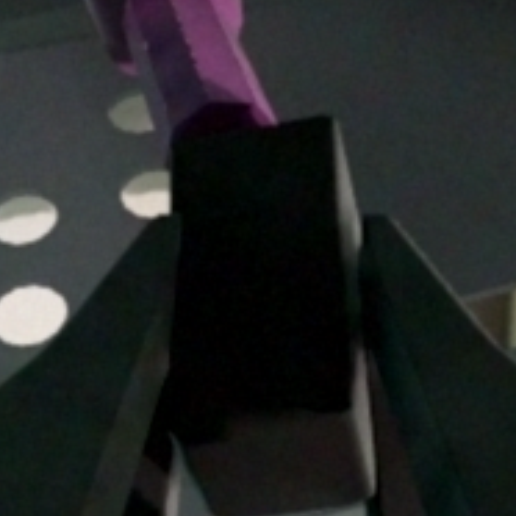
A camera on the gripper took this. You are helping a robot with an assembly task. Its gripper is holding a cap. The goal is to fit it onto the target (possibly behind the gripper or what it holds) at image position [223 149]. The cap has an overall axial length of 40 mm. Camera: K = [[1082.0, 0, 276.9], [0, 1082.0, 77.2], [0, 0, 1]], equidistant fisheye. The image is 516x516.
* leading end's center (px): (267, 192)
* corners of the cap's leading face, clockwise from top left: (165, 142), (335, 112), (362, 238), (206, 263)
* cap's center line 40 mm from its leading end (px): (275, 473)
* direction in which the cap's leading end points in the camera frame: [-0.02, -0.56, 0.83]
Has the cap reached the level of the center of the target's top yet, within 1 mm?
no
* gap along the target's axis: 10.2 mm
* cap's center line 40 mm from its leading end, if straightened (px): (377, 451)
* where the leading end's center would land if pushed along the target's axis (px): (247, 144)
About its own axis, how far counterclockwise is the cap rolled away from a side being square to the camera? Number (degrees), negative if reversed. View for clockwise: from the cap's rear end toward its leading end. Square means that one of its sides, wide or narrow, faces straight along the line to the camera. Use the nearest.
11
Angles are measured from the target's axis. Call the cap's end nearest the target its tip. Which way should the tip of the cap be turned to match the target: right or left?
Left
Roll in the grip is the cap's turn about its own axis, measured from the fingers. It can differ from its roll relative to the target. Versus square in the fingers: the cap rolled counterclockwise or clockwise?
counterclockwise
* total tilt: 14 deg
